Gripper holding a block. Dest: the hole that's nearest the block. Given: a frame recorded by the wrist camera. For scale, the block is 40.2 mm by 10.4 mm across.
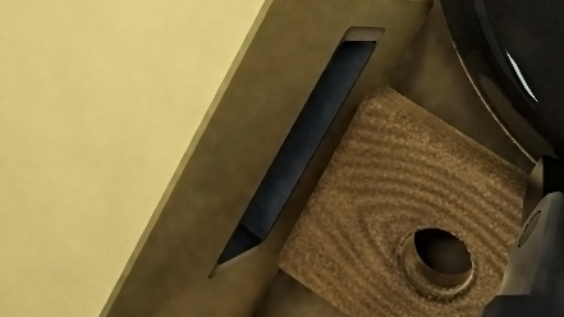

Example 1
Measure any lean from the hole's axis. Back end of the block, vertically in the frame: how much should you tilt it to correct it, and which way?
3°, down
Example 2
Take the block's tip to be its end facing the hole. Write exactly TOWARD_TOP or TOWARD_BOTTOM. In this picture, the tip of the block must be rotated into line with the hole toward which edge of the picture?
TOWARD_TOP
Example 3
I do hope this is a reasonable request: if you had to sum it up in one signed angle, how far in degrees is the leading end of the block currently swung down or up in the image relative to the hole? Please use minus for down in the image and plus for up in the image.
-3°
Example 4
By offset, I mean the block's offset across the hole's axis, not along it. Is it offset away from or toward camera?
Away
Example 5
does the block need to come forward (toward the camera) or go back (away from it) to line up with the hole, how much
forward, 11 mm
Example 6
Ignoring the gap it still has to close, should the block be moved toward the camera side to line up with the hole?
Yes
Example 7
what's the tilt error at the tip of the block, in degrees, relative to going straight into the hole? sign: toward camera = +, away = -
+5°
